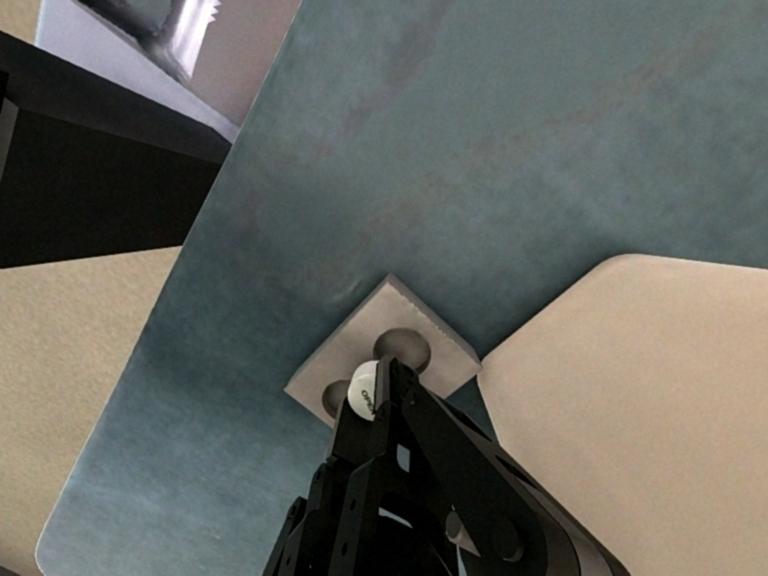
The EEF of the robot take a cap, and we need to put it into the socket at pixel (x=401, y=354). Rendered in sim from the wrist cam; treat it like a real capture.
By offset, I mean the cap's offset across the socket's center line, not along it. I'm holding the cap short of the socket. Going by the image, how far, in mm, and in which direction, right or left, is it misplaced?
12 mm, left
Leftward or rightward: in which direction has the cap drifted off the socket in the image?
Leftward
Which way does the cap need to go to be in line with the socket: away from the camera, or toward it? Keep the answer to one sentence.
It needs to go toward the camera.
